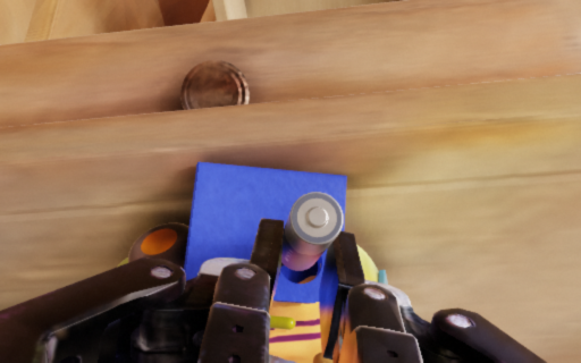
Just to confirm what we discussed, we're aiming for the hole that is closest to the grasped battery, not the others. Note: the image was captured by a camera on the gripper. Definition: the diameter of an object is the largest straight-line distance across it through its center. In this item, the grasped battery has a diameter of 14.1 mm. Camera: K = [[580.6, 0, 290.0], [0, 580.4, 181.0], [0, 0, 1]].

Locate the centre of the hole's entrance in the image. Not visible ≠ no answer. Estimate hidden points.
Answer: (300, 261)

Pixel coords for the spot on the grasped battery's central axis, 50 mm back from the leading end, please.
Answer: (317, 216)

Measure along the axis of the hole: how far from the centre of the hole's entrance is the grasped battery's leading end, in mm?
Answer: Unclear when looking along the axis: roughly 6 to 28 mm. A side view would settle it.

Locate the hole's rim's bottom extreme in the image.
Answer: (300, 283)

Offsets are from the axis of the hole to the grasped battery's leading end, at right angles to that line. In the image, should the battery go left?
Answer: No

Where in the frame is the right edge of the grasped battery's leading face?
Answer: (318, 250)

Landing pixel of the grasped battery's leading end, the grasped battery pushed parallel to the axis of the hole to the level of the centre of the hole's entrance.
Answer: (294, 257)

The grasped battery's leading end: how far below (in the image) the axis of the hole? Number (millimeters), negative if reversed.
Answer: -1.5

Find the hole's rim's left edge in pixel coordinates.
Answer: (278, 261)

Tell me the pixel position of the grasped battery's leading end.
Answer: (298, 250)

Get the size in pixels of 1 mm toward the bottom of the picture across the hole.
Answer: 2.7
